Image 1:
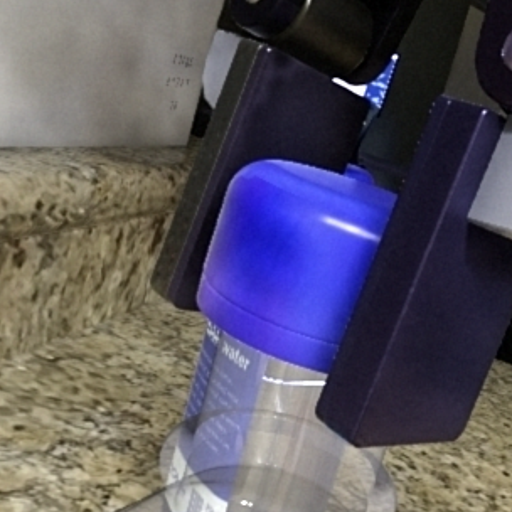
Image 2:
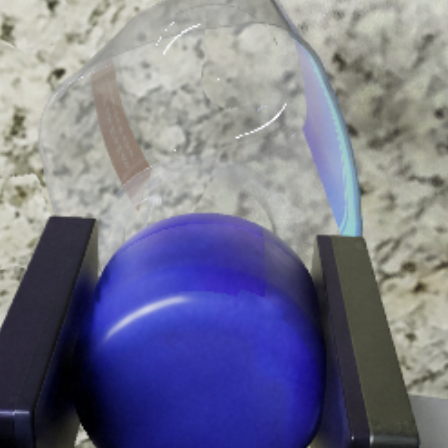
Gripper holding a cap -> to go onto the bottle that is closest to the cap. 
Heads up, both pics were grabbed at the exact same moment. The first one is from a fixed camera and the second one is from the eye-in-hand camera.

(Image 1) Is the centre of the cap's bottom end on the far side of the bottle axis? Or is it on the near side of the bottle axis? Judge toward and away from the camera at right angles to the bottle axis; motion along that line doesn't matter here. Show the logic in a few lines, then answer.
Image 1: leading end at (310, 328), bottle at (285, 456)
Image 2: leading end at (206, 314), bottle at (197, 258)
Let g be the gap along the axis, d the offset away from image 1's camera, and s the offset to the right in image 1
s ≈ -1.5 mm
In image 1 it looks 16.6 mm out along the axis: 0.88 g + 0.48 d = 16.6
In image 2 it looks 1.8 mm across the axis (right is positive): 0.71 d - 0.71 s = 1.8
Solving: g = 18.3 mm, d = 1.0 mm
=> Far side

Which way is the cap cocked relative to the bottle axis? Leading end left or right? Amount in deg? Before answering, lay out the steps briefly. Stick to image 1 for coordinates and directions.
Leading end at (310, 328)
10 mm back along its center line: (333, 258)
If it were straight, that would be at (330, 257)
The difference has a component of 2.6 px right
At about 7.73 px/mm, that's 2.6 / 7.73 = 0.3 mm
Its rear end leans asin(0.3 / 10) = 2° that way, so its leading end points left
=> Left, 2°

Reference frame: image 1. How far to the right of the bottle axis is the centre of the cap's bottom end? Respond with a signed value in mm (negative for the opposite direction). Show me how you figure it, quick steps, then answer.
Leading end at (310, 328), bottle at (285, 456)
Gap along the axis ≈ 18.3 mm
Pushed straight on, it lands at (276, 449)
Its miss has a component of 11.1 px left
Scale that way ≈ 7.3 px/mm
Offset = 11.1 / 7.3 = 1.5 mm
=> -1.5

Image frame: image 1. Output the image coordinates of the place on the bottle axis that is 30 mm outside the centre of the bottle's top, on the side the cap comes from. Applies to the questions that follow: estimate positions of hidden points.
(345, 250)

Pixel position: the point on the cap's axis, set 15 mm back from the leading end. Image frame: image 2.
(201, 382)

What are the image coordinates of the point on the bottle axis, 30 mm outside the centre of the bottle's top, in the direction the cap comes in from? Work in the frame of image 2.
(188, 363)

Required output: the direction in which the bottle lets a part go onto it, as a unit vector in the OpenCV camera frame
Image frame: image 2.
[0.00, -0.29, 0.96]

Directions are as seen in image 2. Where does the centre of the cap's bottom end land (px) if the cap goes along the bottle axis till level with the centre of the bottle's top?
(209, 257)
